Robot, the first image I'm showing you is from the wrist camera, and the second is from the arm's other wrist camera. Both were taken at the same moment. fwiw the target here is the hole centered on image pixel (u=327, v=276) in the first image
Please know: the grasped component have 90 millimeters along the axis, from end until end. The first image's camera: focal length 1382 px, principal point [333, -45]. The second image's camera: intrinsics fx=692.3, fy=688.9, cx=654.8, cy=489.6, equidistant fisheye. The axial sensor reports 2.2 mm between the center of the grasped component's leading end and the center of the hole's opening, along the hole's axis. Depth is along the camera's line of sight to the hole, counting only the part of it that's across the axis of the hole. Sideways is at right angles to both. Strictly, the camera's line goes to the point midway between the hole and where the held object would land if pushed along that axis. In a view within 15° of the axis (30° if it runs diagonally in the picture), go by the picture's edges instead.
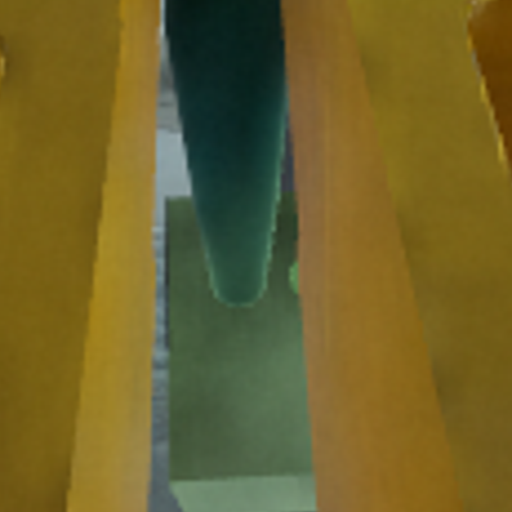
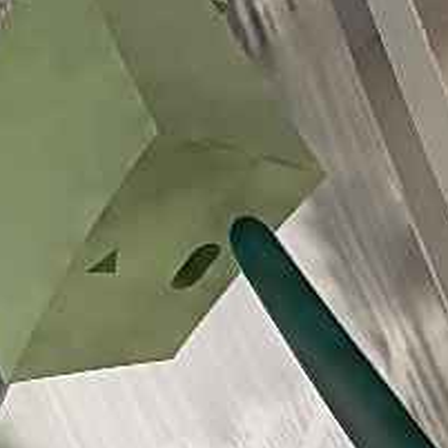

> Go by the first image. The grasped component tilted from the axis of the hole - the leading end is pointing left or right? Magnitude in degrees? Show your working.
Leading end at [239, 293]
50 mm back along its center line: [230, 91]
If it were straight, that would be at [226, 125]
The difference has a component of 2.3 px right
At about 14.16 px/mm, that's 2.3 / 14.16 = 0.2 mm
Its rear end leans asin(0.2 / 50) = 0° that way
Answer: 0°
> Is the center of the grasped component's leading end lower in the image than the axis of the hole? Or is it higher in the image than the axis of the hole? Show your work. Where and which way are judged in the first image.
Leading end at [239, 293], hole at [327, 276]
Gap along the axis ≈ 2.2 mm
Pushed straight in, it lands at [239, 298]
Its miss has a component of 23.3 px down in the image
Scale that way ≈ 9.58 px/mm
Offset = 23.3 / 9.58 = 2.4 mm
Answer: lower
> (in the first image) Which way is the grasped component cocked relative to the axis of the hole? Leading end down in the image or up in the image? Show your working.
Leading end at [239, 293]
50 mm back along its center line: [230, 91]
If it were straight, that would be at [226, 125]
The difference has a component of 34.2 px up in the image
At about 13.31 px/mm, that's 34.2 / 13.31 = 2.6 mm
Its rear end leans asin(2.6 / 50) = 3° that way, so its leading end points down in the image
Answer: down
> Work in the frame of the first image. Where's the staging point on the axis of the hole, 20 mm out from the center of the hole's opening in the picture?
[336, 222]
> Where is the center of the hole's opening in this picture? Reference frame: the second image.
[195, 266]
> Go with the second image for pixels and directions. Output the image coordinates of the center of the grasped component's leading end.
[238, 222]
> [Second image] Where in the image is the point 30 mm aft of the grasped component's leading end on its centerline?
[385, 434]
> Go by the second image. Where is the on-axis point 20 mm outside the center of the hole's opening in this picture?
[275, 396]
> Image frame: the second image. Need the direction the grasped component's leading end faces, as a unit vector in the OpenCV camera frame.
[-0.59, -0.79, -0.17]
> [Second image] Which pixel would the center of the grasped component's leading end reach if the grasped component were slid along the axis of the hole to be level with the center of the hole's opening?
[230, 209]
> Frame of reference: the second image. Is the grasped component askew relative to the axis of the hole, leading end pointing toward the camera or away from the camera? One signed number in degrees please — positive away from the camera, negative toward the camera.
-3
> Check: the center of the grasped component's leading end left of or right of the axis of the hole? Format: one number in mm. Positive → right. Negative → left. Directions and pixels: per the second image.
6.9
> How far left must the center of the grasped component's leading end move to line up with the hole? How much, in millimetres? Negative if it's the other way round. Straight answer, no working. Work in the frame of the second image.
6.9
